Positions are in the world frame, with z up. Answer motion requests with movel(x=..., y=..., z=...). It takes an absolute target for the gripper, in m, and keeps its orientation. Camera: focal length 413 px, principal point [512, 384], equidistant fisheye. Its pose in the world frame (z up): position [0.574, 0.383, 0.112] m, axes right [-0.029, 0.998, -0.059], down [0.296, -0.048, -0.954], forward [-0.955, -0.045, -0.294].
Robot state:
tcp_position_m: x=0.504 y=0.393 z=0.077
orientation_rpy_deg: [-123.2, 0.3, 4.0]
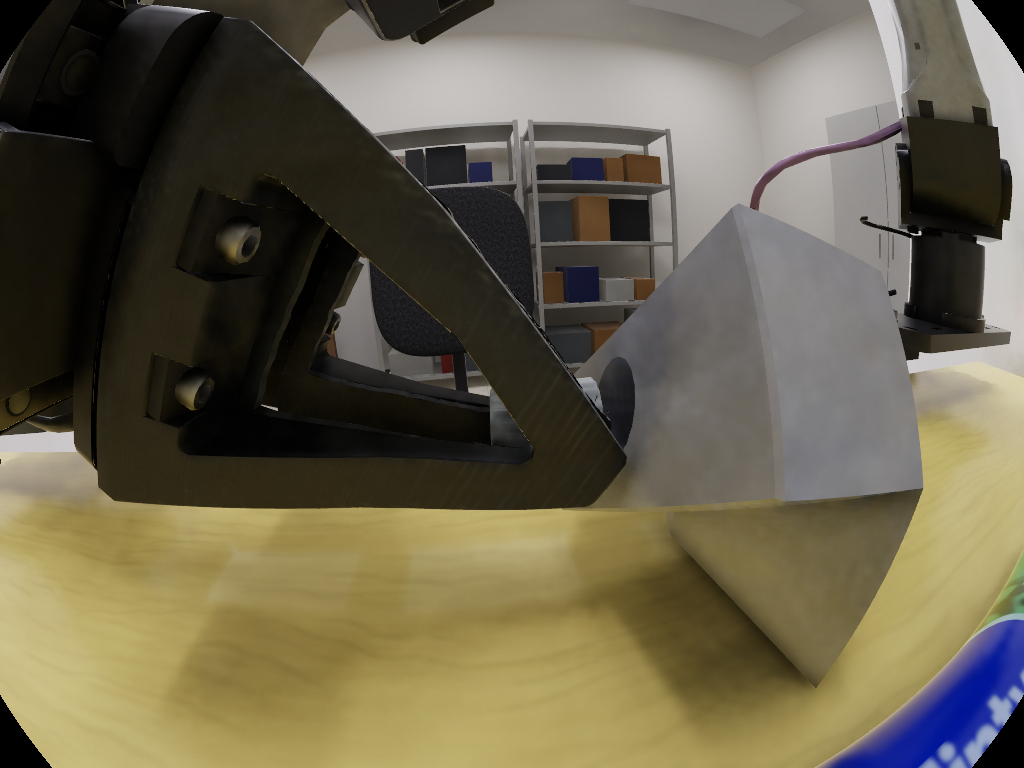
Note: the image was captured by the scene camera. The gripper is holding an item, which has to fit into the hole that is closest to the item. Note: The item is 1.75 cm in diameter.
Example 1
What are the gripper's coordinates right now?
x=0.504 y=0.393 z=0.077

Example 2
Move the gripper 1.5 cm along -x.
movel(x=0.489, y=0.393, z=0.077)

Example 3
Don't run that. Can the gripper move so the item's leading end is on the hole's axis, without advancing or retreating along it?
movel(x=0.501, y=0.393, z=0.079)
